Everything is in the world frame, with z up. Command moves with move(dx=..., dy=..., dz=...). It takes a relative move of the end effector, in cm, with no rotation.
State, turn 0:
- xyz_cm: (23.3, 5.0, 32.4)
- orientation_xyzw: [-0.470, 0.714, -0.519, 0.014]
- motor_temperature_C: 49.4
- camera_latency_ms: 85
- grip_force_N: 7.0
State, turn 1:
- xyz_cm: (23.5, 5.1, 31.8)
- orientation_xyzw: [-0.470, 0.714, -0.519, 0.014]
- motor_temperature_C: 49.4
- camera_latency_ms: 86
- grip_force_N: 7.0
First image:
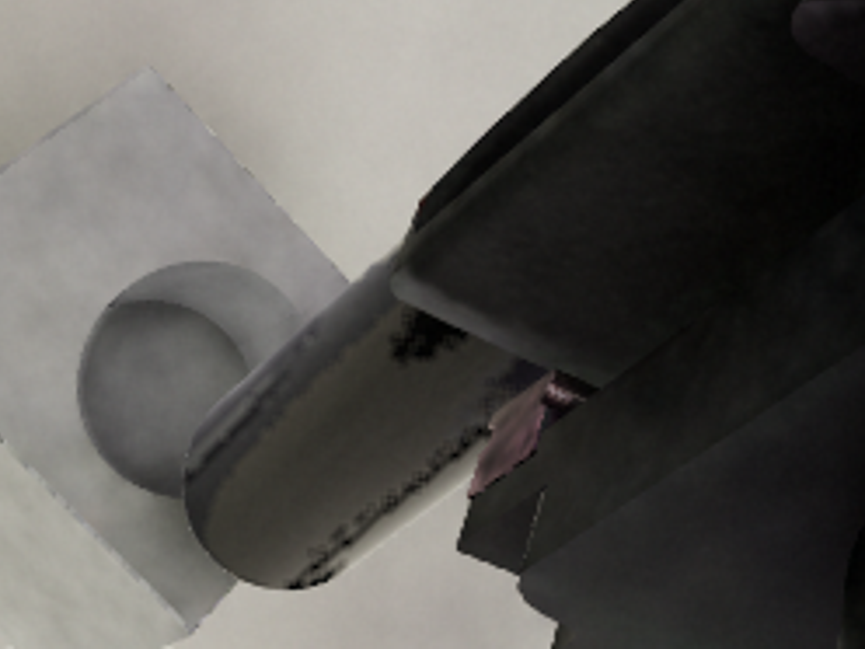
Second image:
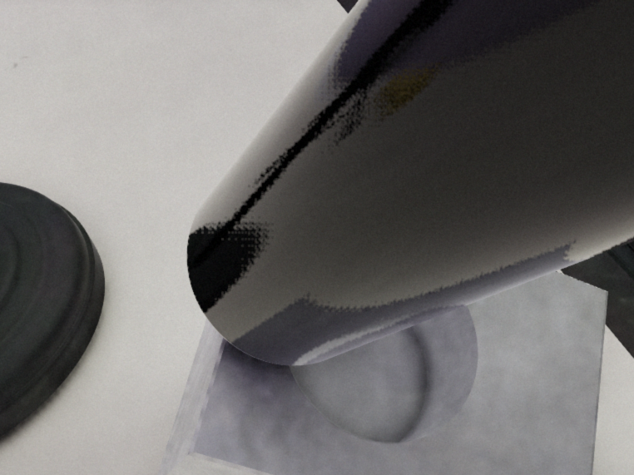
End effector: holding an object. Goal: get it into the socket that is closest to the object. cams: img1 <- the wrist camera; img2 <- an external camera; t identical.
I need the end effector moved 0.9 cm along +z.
move(dx=0.0, dy=0.0, dz=0.9)
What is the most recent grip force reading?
7.0 N
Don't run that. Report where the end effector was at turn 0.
(23.3, 5.0, 32.4)
